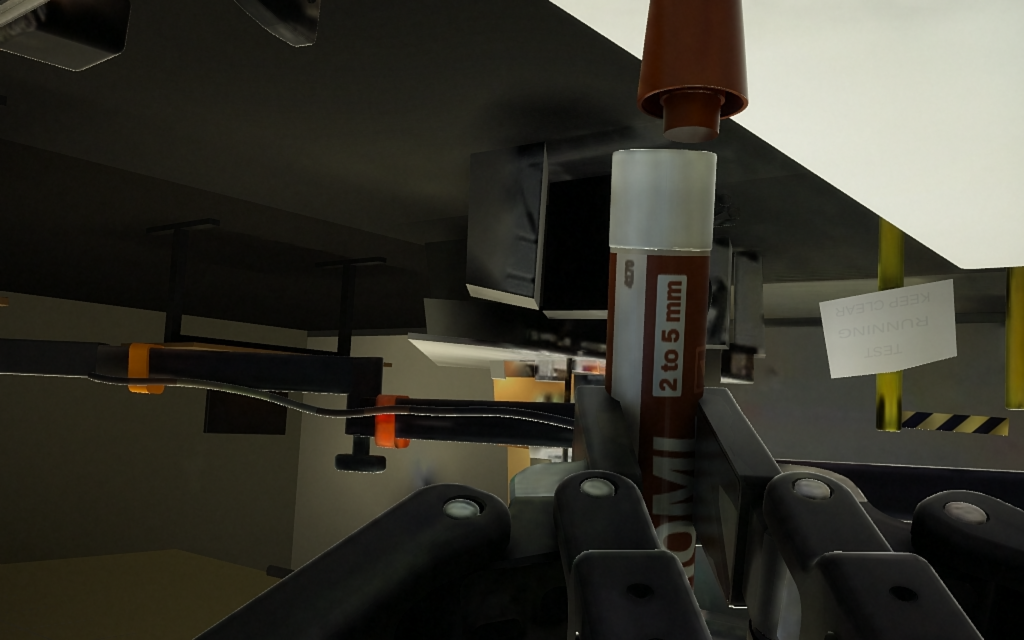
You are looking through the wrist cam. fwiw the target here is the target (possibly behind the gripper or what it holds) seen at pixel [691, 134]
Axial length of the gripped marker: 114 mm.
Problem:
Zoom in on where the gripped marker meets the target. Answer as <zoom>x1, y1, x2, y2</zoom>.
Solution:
<zoom>570, 90, 830, 350</zoom>
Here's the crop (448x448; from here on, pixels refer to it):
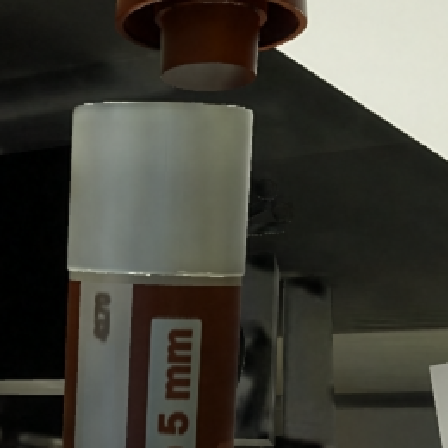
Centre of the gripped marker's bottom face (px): [162, 108]
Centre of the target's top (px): [208, 77]
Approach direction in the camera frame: [0.05, -0.99, 0.10]
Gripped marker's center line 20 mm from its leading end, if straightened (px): [155, 304]
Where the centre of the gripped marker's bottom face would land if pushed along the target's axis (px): [163, 88]
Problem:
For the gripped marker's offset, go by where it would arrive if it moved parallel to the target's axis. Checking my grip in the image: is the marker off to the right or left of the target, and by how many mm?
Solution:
Left, 4 mm
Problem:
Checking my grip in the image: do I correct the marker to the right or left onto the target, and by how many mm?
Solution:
Right, 4 mm
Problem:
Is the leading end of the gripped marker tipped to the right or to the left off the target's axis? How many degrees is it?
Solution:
1 degree right
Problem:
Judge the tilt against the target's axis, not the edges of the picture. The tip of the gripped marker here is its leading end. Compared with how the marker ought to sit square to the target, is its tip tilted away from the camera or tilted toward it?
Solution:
Toward it
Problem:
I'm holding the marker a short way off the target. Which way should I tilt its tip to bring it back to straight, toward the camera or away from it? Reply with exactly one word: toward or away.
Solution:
away
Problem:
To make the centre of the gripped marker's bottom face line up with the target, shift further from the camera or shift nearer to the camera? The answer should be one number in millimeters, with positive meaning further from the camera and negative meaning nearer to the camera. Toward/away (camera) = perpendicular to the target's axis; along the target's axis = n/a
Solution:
-4
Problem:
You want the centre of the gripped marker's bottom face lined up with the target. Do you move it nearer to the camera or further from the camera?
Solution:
Nearer
